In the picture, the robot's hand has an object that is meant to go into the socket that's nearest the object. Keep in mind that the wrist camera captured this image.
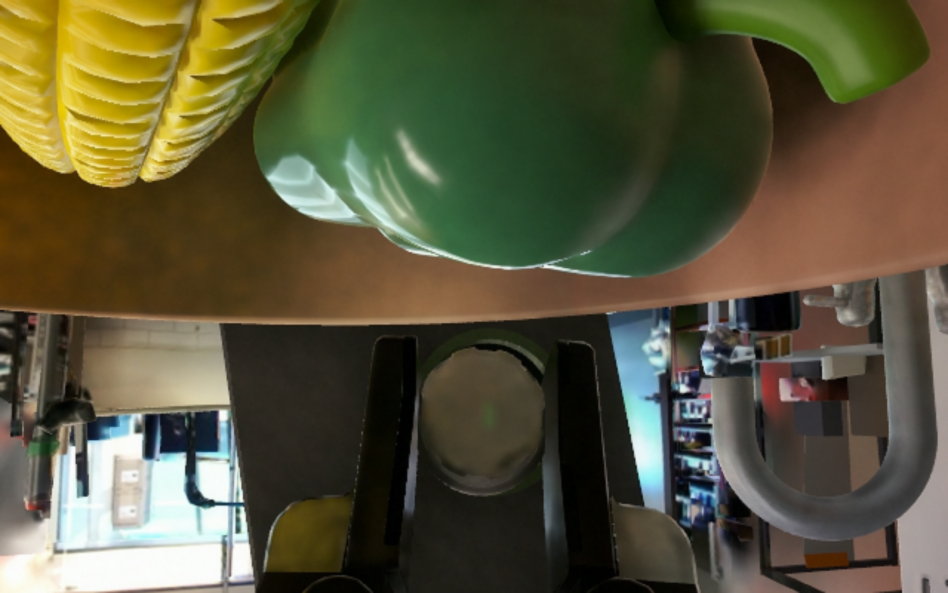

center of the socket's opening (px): [490, 410]
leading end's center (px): [481, 423]
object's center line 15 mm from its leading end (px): [481, 418]
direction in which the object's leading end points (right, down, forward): [0.01, 0.22, 0.97]
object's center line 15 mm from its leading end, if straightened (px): [482, 428]
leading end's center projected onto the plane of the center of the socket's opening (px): [480, 421]

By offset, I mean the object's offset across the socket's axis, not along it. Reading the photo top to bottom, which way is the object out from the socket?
Toward the bottom

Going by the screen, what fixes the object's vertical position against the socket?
Bring it higher

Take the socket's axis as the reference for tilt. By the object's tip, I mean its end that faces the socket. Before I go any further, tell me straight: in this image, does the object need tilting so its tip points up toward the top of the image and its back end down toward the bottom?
Yes
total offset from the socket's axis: 2.9 mm
